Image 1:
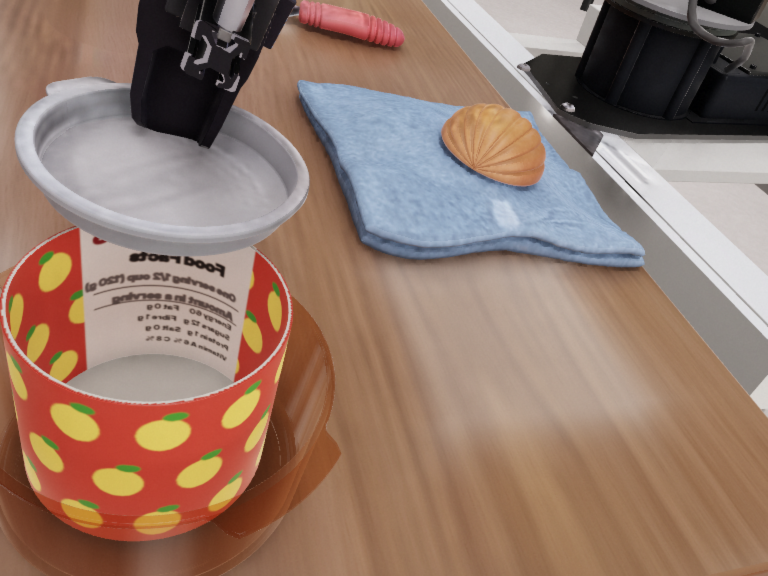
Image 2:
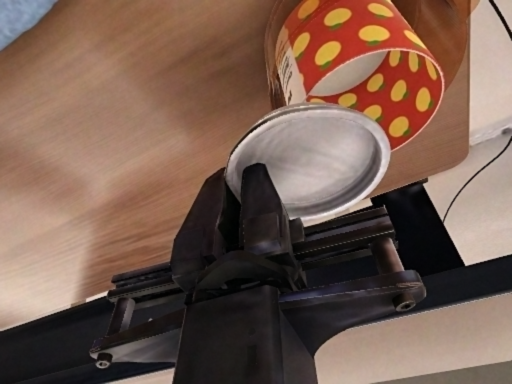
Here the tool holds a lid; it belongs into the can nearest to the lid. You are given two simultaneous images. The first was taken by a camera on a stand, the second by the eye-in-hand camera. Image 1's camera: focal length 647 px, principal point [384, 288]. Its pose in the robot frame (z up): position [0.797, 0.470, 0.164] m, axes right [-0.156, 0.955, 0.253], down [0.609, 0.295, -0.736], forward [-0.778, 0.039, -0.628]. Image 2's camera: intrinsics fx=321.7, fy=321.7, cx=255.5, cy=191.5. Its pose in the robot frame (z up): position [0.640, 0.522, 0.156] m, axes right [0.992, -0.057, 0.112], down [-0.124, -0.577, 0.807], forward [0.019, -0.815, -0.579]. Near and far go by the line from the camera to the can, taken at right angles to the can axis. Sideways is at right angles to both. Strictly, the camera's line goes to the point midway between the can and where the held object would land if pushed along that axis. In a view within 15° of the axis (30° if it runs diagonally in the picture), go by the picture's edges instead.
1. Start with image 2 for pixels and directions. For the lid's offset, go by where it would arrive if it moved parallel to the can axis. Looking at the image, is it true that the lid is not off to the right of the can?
Yes
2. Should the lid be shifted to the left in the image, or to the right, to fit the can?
It should be shifted to the right.
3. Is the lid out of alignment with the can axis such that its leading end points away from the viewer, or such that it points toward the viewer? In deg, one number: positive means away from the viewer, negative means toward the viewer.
3
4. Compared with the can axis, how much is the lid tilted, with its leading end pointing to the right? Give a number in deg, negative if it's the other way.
0
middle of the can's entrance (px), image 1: [157, 296]
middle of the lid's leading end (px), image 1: [171, 182]
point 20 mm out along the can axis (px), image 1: [160, 225]
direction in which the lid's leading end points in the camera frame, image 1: [-0.30, 0.74, 0.60]
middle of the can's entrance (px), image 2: [366, 116]
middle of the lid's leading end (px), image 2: [303, 159]
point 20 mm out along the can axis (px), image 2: [382, 151]
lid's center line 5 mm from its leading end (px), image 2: [305, 168]
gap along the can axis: 11 mm
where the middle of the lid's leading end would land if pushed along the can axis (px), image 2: [298, 140]
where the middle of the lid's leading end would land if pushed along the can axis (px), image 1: [169, 217]
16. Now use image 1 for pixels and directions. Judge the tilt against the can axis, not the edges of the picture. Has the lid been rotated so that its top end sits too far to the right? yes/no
yes
